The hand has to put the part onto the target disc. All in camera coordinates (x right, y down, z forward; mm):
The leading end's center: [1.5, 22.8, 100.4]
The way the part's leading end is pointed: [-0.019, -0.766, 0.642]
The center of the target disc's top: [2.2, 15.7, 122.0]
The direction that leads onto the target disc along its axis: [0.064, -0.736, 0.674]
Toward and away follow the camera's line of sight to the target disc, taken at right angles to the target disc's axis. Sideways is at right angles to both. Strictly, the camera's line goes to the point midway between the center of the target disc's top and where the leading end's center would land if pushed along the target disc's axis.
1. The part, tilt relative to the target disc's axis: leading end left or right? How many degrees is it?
left, 5°

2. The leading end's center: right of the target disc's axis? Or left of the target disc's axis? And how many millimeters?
right, 0.3 mm

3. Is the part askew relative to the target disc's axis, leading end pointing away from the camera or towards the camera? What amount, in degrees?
towards, 2°

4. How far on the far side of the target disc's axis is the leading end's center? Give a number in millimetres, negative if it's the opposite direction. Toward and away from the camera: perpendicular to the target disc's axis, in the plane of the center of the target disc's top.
-11.1
